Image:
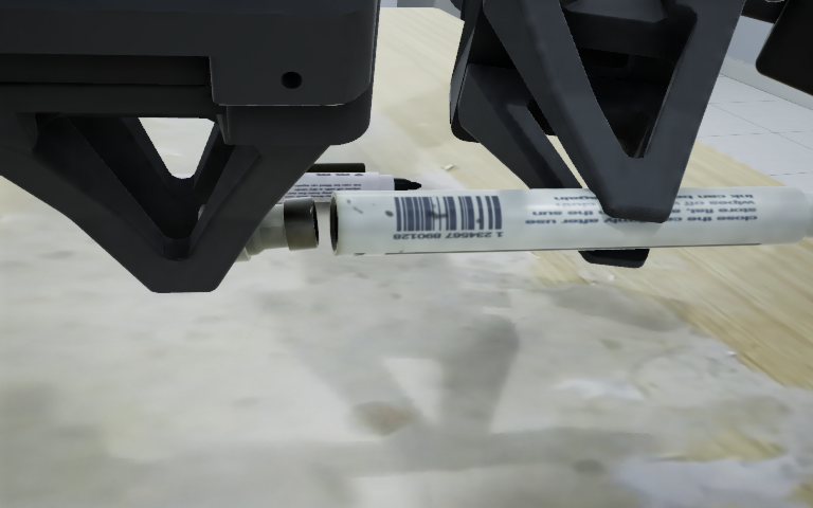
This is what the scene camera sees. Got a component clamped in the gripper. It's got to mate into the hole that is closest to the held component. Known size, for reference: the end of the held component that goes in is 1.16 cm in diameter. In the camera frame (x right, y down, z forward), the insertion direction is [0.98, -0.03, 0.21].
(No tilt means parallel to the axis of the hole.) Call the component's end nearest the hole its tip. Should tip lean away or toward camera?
away
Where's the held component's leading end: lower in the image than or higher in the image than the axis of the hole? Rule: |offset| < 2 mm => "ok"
ok
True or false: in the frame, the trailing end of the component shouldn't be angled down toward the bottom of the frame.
True
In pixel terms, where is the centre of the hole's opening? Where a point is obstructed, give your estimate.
(333, 223)
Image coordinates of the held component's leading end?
(315, 222)
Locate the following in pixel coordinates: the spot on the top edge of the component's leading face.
(313, 196)
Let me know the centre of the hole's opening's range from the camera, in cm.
20.2 cm
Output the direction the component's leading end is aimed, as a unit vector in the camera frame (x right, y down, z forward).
[0.99, -0.10, 0.02]
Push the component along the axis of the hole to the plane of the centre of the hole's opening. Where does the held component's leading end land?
(334, 222)
